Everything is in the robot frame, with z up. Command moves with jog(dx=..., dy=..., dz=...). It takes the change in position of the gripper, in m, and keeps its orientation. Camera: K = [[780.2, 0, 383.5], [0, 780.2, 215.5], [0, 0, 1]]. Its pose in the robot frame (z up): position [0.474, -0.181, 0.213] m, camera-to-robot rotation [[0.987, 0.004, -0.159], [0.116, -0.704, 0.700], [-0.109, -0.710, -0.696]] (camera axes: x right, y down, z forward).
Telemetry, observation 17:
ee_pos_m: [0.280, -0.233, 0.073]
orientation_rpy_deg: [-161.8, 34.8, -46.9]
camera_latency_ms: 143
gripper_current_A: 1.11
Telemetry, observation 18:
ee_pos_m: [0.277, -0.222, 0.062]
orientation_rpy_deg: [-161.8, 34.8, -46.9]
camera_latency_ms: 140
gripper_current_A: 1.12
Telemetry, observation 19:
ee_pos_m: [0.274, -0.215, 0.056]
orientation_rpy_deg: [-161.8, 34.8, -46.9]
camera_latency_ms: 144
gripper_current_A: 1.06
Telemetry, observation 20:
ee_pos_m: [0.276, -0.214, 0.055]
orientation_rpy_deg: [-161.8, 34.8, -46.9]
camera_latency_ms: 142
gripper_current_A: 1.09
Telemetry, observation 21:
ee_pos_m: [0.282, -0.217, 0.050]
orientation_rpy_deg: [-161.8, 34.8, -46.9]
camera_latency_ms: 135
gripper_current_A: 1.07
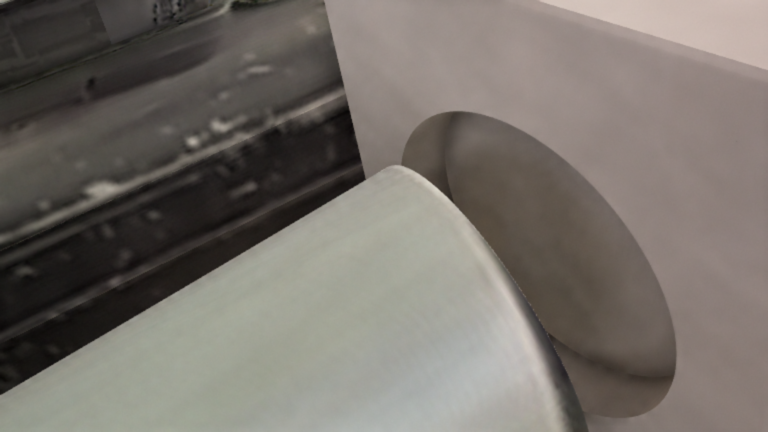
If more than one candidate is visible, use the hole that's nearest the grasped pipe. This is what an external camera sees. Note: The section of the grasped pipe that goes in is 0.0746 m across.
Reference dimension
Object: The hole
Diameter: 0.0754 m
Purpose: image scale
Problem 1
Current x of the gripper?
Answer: 0.282 m
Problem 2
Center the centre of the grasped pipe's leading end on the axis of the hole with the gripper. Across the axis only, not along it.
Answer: jog(dx=0.001, dy=-0.001, dz=0.006)
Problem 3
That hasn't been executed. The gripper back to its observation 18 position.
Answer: jog(dx=-0.005, dy=-0.005, dz=0.012)
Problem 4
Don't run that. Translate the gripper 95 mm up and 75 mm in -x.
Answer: jog(dx=-0.075, dy=0.000, dz=0.095)
